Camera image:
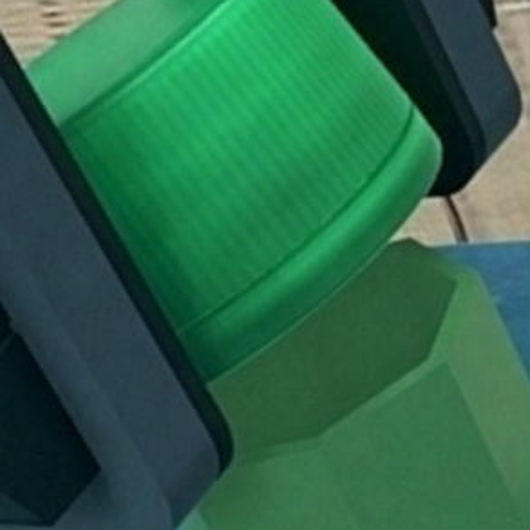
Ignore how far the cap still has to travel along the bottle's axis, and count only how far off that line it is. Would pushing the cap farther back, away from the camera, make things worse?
Yes
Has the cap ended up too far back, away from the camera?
Yes
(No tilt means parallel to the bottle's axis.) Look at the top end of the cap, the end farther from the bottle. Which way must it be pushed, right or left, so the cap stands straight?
Right
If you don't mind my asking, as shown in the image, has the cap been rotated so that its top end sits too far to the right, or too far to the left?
Its top end sits 10° too far to the left.
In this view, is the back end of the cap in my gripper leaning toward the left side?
Yes
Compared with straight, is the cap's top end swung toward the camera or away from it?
The top end is swung away from the camera.
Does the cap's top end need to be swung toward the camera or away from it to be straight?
The top end needs to be swung toward the camera.
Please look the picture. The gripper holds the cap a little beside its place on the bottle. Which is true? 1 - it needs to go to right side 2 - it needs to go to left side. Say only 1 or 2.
1
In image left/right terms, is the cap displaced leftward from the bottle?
Yes
